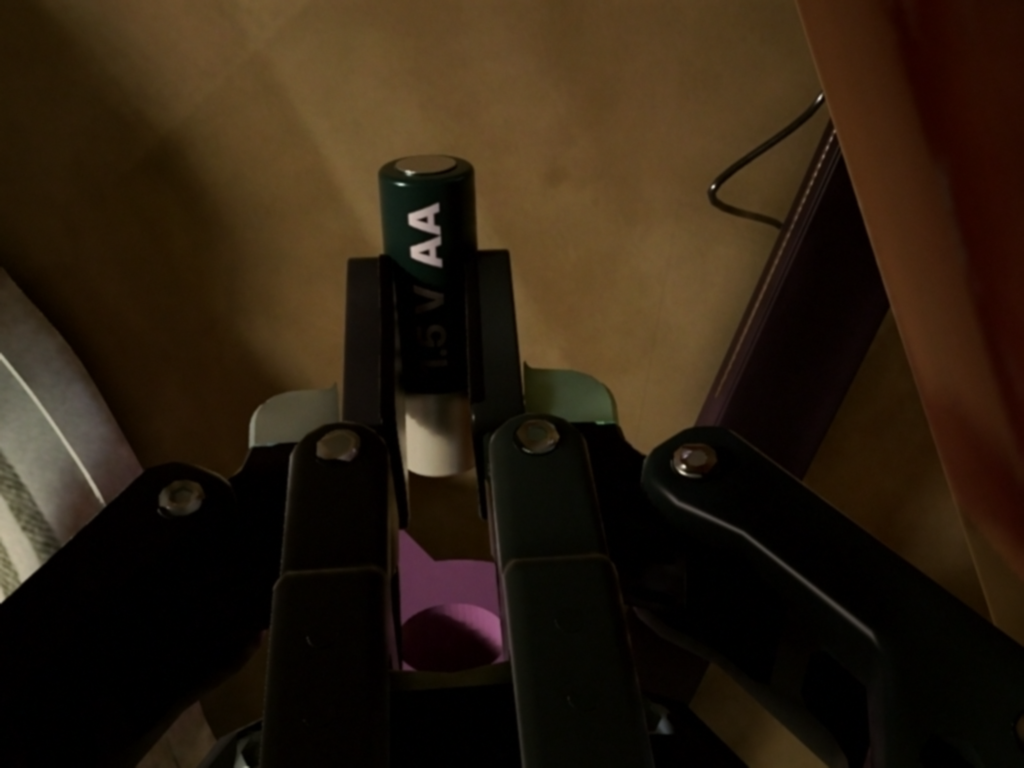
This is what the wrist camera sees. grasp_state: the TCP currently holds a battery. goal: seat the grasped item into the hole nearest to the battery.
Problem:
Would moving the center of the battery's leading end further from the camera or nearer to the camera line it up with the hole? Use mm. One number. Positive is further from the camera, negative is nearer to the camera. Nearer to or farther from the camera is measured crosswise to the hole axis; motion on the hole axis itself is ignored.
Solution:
-2.1
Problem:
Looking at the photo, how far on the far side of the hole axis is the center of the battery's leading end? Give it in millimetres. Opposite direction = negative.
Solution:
2.1
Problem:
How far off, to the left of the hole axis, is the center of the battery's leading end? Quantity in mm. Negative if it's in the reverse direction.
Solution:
-0.3
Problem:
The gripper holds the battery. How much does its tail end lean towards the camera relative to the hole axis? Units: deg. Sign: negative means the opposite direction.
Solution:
-2
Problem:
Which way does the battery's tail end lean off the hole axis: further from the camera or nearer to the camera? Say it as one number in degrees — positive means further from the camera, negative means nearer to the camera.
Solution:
2
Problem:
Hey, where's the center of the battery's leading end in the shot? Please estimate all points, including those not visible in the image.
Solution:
(443, 463)
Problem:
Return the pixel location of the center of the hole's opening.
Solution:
(451, 638)
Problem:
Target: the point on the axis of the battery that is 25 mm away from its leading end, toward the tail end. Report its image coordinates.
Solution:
(434, 323)
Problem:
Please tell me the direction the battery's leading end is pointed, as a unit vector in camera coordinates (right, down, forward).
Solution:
[0.02, 0.89, 0.45]
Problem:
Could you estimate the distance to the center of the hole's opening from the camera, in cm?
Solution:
22.1 cm
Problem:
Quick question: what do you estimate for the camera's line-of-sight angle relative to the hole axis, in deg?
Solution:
50
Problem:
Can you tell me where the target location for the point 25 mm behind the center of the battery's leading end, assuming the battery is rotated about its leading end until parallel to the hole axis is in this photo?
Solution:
(435, 325)
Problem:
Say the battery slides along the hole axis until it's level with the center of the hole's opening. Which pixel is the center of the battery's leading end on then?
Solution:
(452, 630)
